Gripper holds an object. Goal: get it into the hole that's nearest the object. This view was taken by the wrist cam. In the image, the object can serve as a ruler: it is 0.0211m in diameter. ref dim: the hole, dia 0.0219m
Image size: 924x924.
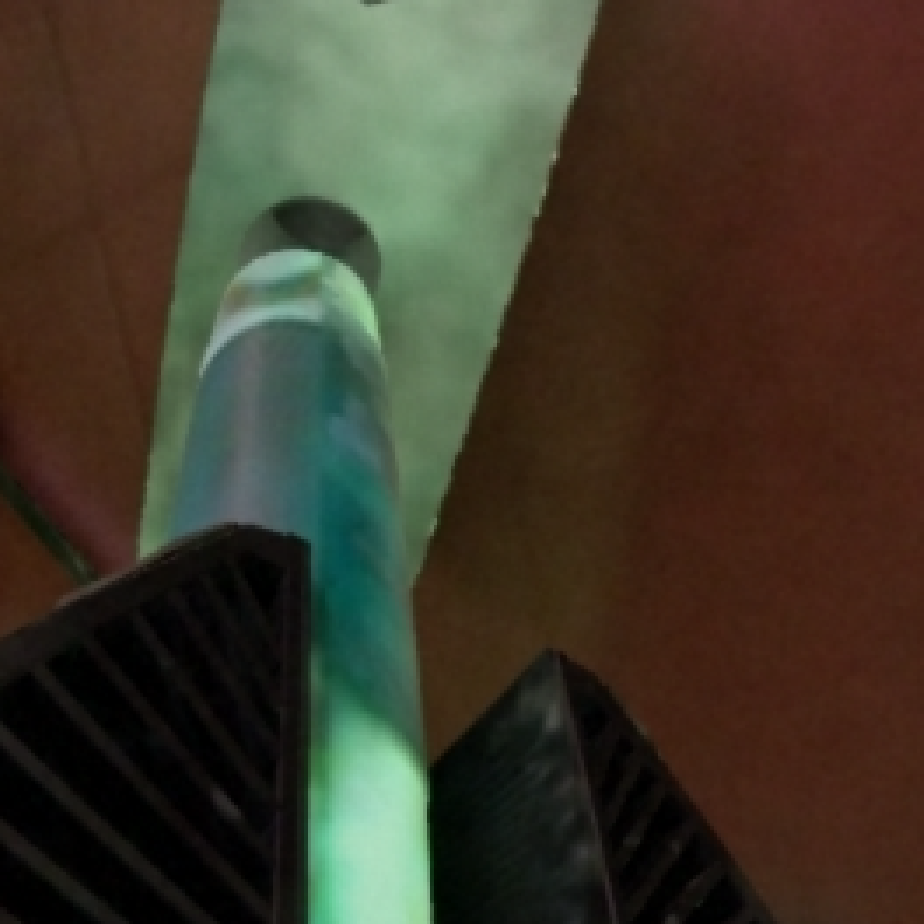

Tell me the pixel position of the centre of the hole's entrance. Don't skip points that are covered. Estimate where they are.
(309, 264)
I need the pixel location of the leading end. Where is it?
(297, 319)
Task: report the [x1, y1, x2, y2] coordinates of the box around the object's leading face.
[219, 247, 374, 386]
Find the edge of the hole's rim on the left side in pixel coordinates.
(238, 249)
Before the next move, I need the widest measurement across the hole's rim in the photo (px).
144 px
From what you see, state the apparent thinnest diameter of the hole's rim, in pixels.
132 px
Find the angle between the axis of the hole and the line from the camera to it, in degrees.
20.7°
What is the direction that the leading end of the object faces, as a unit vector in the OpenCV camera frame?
[0.02, -0.65, 0.76]
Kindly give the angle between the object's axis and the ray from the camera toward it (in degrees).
24.7°
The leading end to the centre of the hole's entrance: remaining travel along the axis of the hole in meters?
0.027 m
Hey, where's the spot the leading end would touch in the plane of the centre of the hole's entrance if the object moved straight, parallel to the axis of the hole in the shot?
(312, 250)
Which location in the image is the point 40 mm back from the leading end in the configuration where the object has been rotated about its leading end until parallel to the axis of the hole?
(259, 488)
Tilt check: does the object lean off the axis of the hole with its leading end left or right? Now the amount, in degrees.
left, 4.0°
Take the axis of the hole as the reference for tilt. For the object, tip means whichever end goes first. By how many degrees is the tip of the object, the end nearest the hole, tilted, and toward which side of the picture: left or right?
4.0° to the left
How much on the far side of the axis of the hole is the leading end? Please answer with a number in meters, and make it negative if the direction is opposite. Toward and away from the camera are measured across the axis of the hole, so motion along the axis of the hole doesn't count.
-0.002
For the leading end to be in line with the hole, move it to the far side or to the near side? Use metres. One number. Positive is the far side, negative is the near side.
0.002
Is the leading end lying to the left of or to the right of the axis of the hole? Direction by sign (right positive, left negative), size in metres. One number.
0.000
